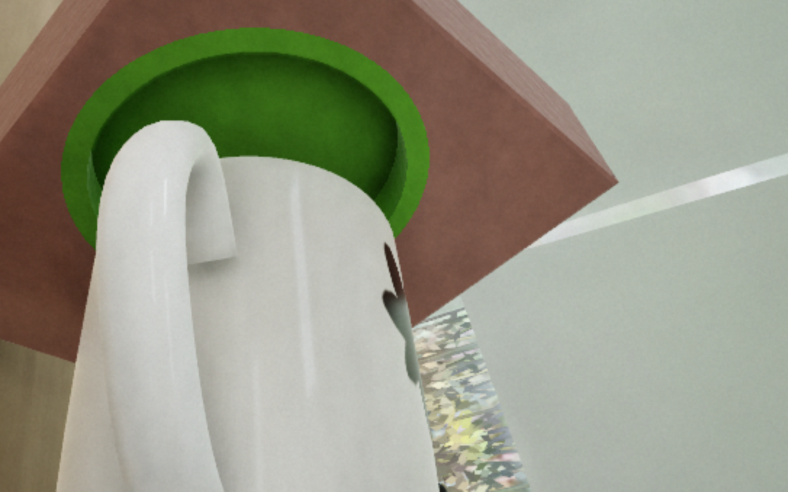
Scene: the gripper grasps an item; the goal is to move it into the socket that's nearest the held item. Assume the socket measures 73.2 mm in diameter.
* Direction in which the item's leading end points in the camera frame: [-0.08, -0.73, 0.68]
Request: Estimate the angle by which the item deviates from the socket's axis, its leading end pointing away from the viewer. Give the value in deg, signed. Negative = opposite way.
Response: -3
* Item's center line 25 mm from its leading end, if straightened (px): [257, 345]
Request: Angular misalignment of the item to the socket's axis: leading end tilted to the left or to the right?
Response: Right
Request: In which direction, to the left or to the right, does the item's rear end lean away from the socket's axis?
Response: Left
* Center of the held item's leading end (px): [249, 259]
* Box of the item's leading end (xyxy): [98, 154, 393, 338]
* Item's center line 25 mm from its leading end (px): [250, 348]
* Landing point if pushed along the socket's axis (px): [248, 242]
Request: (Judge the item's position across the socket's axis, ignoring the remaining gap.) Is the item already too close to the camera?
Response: No
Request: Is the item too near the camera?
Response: No
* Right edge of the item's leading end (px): [393, 251]
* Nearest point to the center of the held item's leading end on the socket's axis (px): [254, 205]
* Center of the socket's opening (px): [252, 188]
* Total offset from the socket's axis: 18.2 mm
